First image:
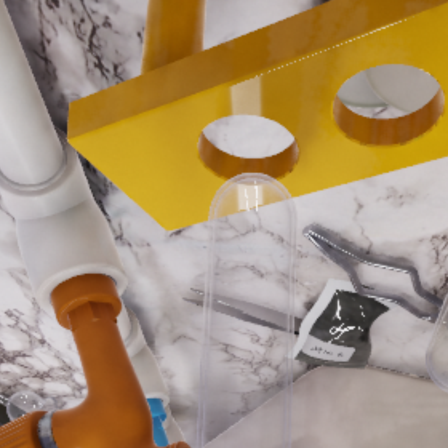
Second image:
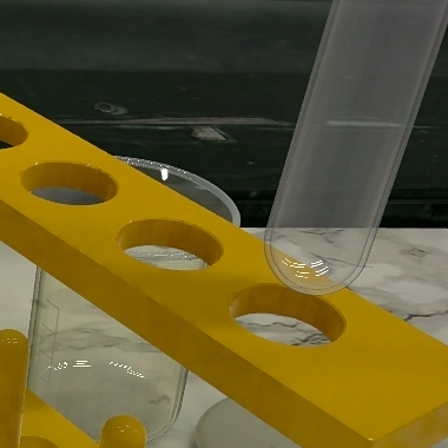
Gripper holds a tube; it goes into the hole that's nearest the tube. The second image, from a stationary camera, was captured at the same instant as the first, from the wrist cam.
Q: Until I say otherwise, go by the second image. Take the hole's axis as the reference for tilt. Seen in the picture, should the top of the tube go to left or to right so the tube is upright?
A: left
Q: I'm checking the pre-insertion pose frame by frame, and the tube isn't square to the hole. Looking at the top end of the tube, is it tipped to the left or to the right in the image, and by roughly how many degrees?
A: To the right, about 3°
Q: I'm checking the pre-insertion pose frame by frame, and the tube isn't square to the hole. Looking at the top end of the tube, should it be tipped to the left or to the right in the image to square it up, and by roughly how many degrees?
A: To the left, about 3°
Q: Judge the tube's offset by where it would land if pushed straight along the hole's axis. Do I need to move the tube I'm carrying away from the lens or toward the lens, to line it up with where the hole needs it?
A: I need to move it toward the lens.
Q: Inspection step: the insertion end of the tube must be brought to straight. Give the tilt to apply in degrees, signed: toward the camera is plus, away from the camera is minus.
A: -2°
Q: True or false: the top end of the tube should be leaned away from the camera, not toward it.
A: False
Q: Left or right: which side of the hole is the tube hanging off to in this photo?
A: right
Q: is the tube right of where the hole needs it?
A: yes
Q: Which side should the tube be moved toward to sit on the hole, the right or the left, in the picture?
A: left
